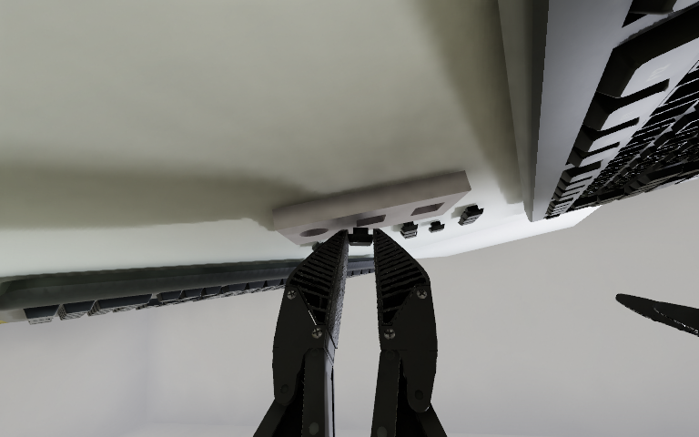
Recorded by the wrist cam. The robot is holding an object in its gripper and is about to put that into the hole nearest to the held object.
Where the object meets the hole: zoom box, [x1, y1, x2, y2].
[300, 190, 400, 290]
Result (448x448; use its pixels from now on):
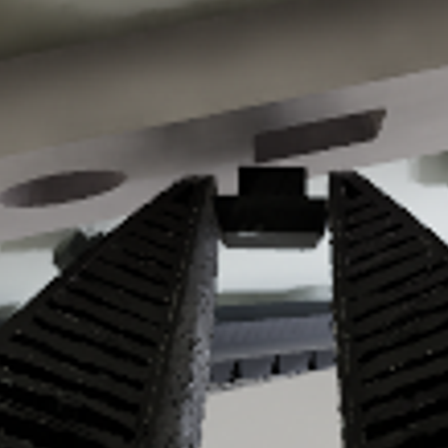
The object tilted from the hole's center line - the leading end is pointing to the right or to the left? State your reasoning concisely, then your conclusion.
Leading end at (272, 175)
10 mm back along its center line: (271, 240)
If it were straight, that would be at (286, 239)
The difference has a component of 14.8 px to the left
At about 6.8 px/mm, that's 14.8 / 6.8 = 2.2 mm
Its back end leans asin(2.2 / 10) = 13° that way, so its leading end points to the right
Answer: Right
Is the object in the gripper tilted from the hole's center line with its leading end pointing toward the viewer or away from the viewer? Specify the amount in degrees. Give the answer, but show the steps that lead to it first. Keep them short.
If it were straight, the object would be seen about 78° from end-on
It's seen about 75° from end-on
Its back end leans 78 - 75 = 3° toward the viewer, so its leading end points away from the viewer
Answer: 3 degrees away
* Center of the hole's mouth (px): (317, 137)
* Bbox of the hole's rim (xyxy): [252, 106, 388, 165]
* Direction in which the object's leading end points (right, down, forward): [0.02, -0.95, 0.30]
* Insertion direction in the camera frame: [-0.20, -0.95, 0.26]
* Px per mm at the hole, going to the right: 6.7
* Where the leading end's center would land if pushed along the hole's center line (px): (266, 147)
